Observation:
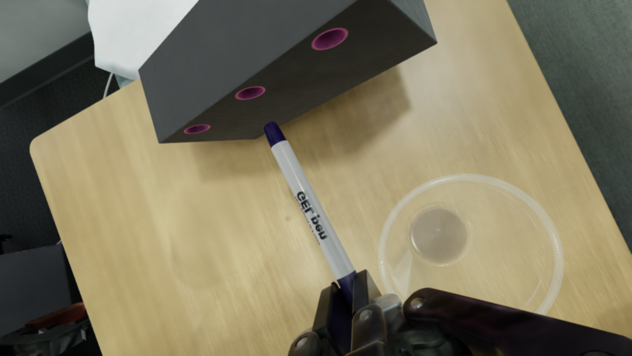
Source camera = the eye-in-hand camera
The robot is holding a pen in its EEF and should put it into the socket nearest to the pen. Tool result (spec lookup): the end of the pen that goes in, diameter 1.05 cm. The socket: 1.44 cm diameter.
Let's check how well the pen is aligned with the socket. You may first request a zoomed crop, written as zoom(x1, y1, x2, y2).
zoom(180, 40, 340, 200)
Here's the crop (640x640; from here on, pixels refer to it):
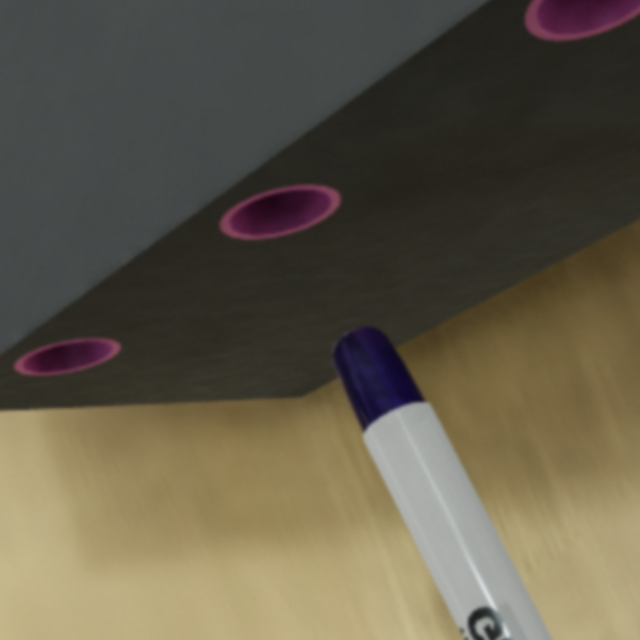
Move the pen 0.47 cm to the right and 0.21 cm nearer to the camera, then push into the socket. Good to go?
Not yet. That move goes the wrong way. Tilt the pen's rear end 9.3° to the left and 9.8° further from the camera, pivoting on its leading end. Move the pen 0.47 cm to the left and 0.21 cm nearer to the camera. Then push it straight in.
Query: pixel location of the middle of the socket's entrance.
(280,213)
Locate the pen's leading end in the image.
(352,335)
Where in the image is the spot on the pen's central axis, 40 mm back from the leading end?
(479,585)
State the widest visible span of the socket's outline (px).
105 px
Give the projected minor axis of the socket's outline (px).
39 px
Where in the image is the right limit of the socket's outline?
(331,199)
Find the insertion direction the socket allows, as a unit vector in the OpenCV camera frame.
[-0.29, -0.96, 0.05]
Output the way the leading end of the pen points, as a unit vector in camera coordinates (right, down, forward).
[-0.45, -0.87, 0.19]
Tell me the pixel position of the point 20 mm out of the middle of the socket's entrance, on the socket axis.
(321,350)
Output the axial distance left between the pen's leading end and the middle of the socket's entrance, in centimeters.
1.86 cm
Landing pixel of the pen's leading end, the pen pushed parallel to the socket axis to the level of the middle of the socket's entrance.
(315,209)
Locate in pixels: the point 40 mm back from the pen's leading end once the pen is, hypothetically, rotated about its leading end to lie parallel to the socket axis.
(435,609)
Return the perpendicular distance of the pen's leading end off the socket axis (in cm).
0.51 cm
